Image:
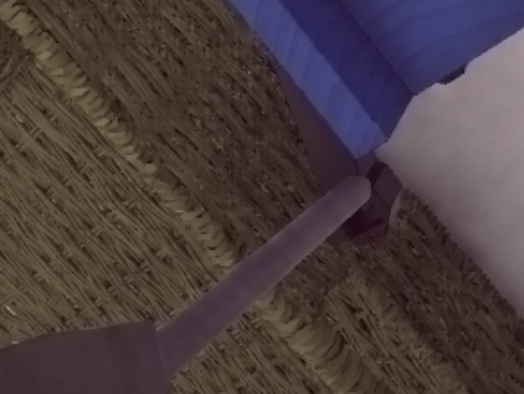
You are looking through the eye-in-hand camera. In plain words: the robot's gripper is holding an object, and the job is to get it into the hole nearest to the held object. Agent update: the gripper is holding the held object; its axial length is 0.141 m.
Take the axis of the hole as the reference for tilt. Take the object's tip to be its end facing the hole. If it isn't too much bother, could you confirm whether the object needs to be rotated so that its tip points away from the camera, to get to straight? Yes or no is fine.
No
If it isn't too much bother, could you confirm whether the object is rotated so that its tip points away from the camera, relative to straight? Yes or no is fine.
Yes
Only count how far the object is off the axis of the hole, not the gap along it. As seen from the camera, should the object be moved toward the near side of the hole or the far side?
far
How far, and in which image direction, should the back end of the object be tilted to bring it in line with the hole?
8° to the right
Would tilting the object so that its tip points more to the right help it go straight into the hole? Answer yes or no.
no
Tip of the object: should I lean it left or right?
Left.
